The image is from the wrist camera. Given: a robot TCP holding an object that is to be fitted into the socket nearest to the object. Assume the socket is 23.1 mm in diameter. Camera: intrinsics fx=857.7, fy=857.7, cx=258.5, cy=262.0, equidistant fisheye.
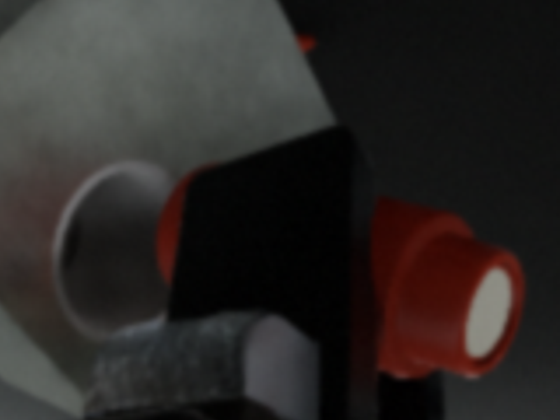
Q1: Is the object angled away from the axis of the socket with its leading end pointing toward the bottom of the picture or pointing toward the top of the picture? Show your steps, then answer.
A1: Leading end at (209, 231)
30 mm back along its center line: (387, 283)
If it were straight, that would be at (397, 267)
The difference has a component of 17.7 px toward the bottom of the picture
At about 8.84 px/mm, that's 17.7 / 8.84 = 2.0 mm
Its rear end leans asin(2.0 / 30) = 4° that way, so its leading end points toward the top of the picture
Answer: Up

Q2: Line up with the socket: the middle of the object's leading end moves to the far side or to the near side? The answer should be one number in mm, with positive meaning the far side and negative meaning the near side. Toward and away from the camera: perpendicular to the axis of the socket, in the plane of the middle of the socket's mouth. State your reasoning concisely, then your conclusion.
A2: Leading end at (209, 231), socket at (128, 253)
Gap along the axis ≈ 8.6 mm
Pushed straight in, it lands at (166, 223)
Its miss has a component of 30.9 px to the far side
Scale that way ≈ 5.27 px/mm
Offset = 30.9 / 5.27 = 5.9 mm
Answer: -5.9

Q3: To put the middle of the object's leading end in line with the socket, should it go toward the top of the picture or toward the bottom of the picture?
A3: Down

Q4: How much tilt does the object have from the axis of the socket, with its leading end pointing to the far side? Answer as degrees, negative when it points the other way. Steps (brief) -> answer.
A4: Leading end at (209, 231)
30 mm back along its center line: (387, 283)
If it were straight, that would be at (397, 267)
The difference has a component of 5.3 px to the near side
At about 4.57 px/mm, that's 5.3 / 4.57 = 1.2 mm
Its rear end leans asin(1.2 / 30) = 2° that way, so its leading end points to the far side
Answer: 2

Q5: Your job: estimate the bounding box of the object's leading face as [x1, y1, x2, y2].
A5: [153, 161, 259, 299]

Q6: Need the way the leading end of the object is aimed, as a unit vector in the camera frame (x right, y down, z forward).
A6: [-0.71, -0.22, 0.67]

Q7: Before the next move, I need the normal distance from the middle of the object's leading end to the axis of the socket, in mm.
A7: 7.9 mm

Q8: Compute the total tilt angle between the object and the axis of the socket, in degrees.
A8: 4 degrees
